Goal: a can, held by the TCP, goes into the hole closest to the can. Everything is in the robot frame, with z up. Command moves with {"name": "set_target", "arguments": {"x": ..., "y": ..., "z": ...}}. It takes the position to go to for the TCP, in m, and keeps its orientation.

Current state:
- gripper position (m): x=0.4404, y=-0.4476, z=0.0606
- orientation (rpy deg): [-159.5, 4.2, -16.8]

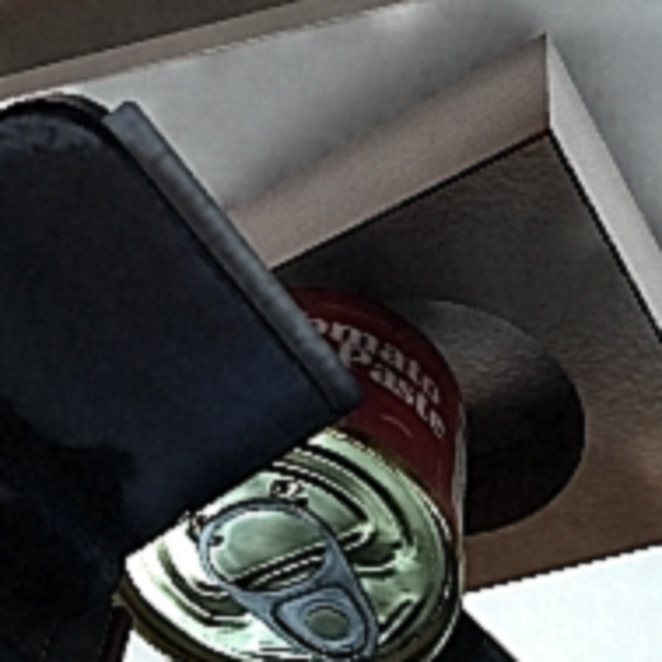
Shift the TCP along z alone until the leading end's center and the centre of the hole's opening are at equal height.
{"name": "set_target", "arguments": {"x": 0.4404, "y": -0.4476, "z": 0.0567}}
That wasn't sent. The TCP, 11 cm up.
{"name": "set_target", "arguments": {"x": 0.4404, "y": -0.4476, "z": 0.1706}}
